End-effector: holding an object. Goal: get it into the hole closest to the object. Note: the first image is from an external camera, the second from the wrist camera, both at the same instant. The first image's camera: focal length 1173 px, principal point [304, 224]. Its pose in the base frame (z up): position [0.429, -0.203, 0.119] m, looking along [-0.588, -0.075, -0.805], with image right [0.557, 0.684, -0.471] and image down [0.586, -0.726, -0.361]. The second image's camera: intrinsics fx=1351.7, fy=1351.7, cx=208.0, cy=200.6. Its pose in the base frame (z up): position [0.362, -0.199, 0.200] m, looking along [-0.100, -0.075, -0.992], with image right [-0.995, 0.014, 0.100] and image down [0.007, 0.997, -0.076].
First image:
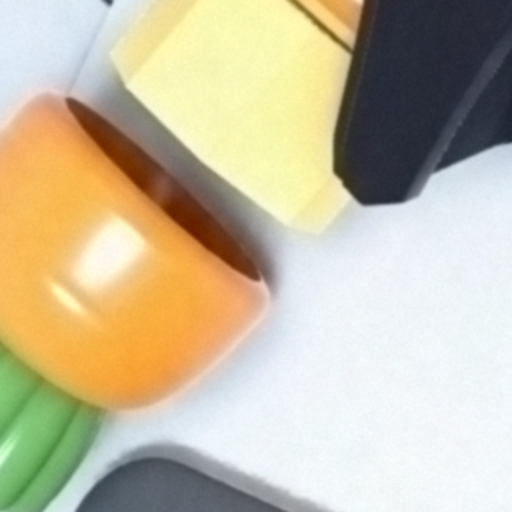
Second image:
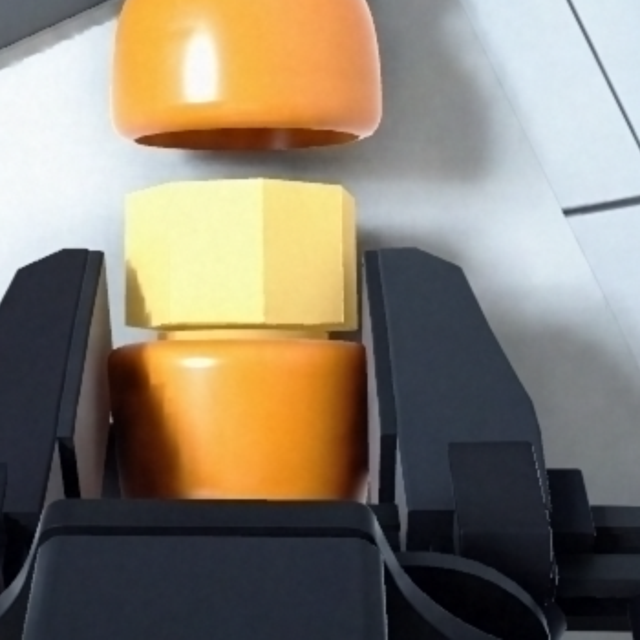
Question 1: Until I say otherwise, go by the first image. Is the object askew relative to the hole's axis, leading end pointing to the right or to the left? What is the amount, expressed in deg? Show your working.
Leading end at [215, 145]
10 mm back along its center line: [272, 79]
If it were straight, that would be at [275, 82]
The difference has a component of 3.9 px to the left
At about 8.82 px/mm, that's 3.9 / 8.82 = 0.4 mm
Its rear end leans asin(0.4 / 10) = 2° that way, so its leading end points to the right
=> right, 2°

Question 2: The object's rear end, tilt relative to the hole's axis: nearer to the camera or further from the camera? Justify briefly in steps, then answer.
If it were straight, the object would be seen about 86° from end-on
It's seen about 82° from end-on
Its rear end leans 86 - 82 = 4° nearer to the camera, so its leading end points further from the camera
=> nearer
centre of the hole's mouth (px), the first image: [165, 190]
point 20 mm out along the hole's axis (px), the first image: [285, 64]
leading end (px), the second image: [241, 196]
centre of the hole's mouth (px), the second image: [245, 139]
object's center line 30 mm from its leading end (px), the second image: [243, 420]
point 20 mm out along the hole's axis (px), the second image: [247, 286]
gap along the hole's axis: 7.8 mm
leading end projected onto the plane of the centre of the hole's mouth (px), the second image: [240, 139]
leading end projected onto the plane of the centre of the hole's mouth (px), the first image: [168, 194]
